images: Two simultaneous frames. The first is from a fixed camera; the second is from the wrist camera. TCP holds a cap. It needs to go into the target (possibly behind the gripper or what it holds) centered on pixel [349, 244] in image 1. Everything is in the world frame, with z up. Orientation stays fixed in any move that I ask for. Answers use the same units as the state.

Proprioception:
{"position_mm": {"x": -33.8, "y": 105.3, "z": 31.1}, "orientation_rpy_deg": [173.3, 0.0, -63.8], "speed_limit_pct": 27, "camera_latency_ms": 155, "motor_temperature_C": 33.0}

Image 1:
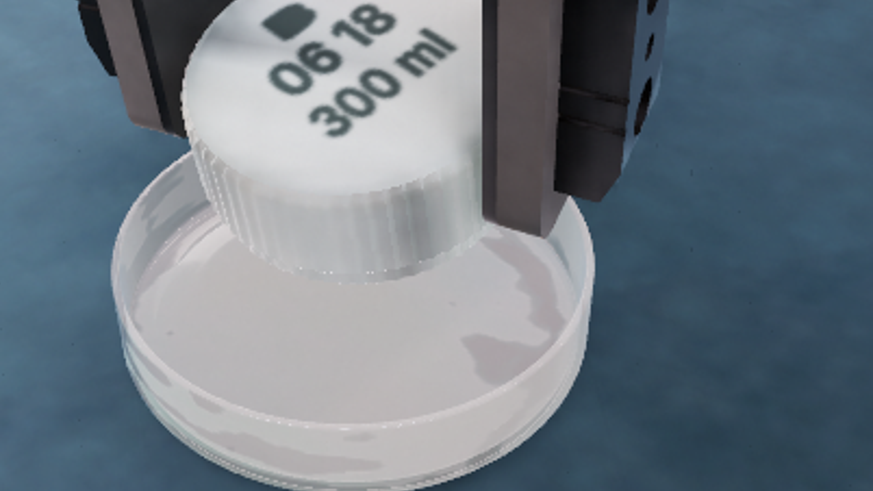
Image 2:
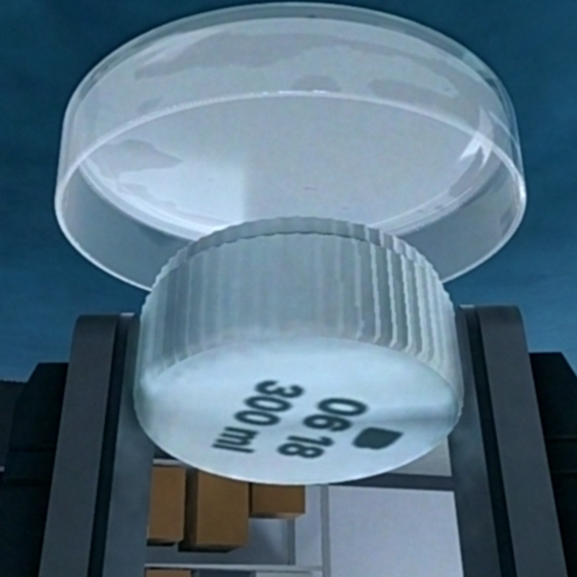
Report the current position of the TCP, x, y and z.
{"x": -33.8, "y": 105.3, "z": 31.1}
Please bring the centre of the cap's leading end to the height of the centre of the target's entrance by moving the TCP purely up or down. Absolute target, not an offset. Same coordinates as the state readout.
{"x": -33.8, "y": 105.3, "z": 22.5}
